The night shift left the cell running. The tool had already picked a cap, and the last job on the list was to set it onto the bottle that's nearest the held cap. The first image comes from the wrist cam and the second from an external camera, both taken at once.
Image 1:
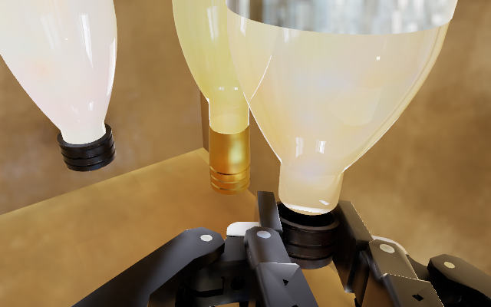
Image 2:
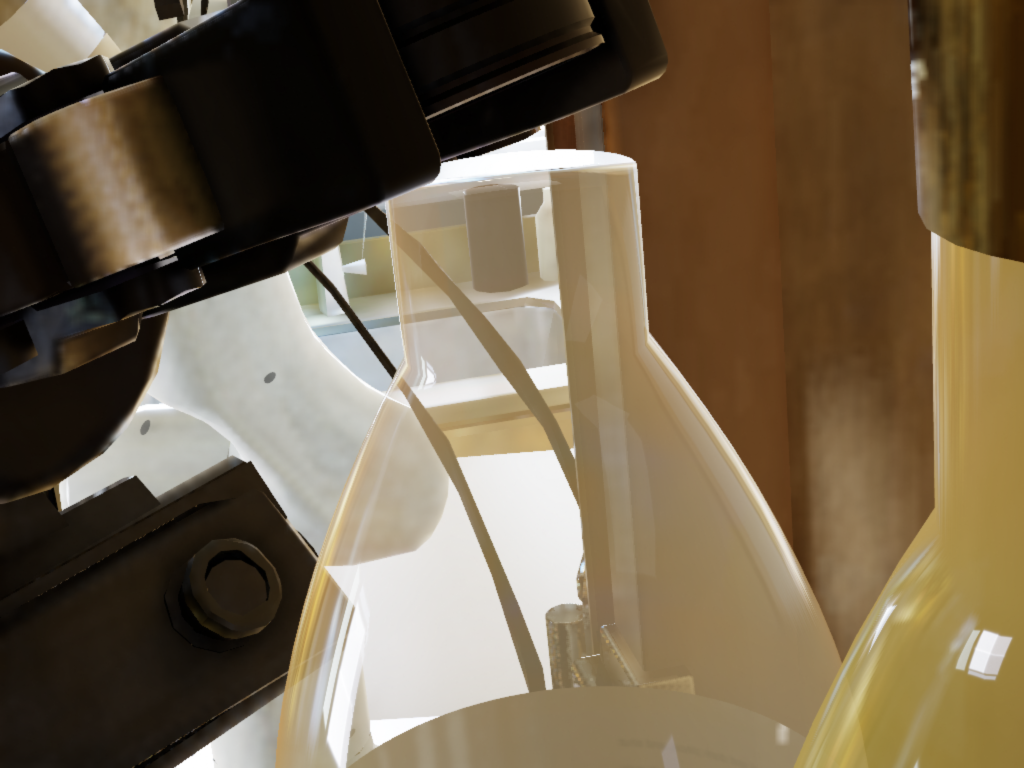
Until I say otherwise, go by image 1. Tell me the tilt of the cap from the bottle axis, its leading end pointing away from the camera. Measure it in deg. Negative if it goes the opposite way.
20
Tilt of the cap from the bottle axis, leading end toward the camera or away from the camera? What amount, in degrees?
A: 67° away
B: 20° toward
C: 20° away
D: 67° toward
C
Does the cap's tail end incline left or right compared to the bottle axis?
left
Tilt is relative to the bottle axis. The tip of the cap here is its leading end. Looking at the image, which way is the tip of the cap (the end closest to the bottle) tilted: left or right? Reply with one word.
right
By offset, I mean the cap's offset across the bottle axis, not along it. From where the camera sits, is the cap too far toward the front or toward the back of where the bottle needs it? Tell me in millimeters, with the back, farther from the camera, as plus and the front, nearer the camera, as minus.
-4 mm
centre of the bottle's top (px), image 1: (308, 194)
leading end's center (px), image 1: (304, 213)
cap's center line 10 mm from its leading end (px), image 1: (301, 234)
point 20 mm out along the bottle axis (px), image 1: (303, 228)
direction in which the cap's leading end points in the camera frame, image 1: [0.12, -0.96, -0.26]
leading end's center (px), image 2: (466, 104)
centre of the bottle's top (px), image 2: (509, 175)
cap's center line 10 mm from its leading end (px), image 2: (425, 9)
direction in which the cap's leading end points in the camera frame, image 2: [0.39, 0.91, 0.15]
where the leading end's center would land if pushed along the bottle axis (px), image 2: (473, 175)
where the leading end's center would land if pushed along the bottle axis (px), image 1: (306, 200)
